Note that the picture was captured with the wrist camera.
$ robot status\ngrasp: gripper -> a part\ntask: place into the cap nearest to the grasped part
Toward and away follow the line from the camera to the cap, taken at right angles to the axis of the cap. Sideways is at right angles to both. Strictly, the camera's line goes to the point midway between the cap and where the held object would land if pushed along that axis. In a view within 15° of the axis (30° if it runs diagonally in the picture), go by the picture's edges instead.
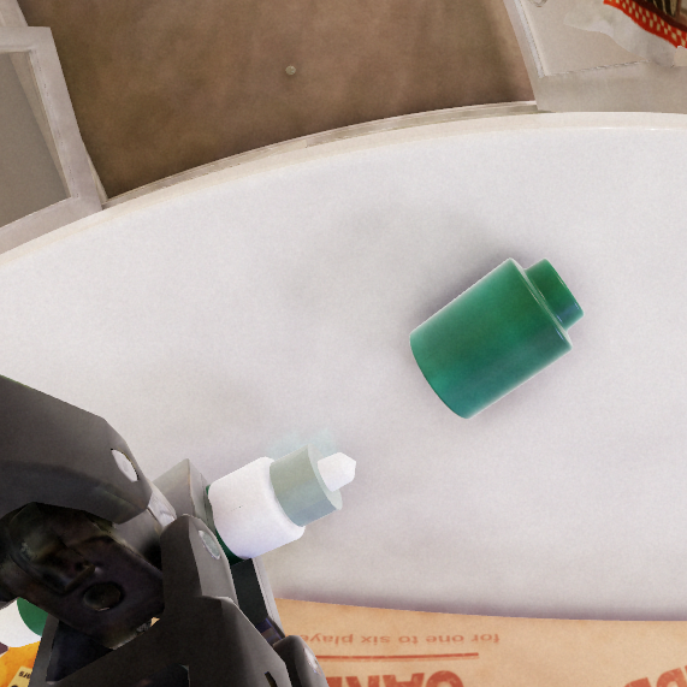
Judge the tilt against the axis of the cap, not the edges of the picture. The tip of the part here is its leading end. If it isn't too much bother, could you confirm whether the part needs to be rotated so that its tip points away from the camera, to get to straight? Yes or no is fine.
No
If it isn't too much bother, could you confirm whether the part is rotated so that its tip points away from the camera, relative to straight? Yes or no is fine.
Yes
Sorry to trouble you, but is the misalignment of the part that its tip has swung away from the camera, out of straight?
Yes
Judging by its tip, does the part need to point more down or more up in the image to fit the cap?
up
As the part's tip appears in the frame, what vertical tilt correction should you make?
Tip tilted up
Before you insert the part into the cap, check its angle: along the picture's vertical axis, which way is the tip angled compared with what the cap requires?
Down
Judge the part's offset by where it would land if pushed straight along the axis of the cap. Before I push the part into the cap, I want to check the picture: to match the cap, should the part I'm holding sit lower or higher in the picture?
higher
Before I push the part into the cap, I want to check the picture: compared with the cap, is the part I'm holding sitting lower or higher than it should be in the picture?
lower
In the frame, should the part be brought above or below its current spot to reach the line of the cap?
Above
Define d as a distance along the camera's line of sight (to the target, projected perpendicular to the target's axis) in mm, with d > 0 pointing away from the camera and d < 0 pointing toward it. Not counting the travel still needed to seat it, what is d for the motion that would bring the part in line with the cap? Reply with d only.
3.6
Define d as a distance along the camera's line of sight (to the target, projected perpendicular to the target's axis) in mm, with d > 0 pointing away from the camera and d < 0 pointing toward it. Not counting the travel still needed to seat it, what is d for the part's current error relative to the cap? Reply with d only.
-3.6
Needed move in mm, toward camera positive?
-3.6 mm
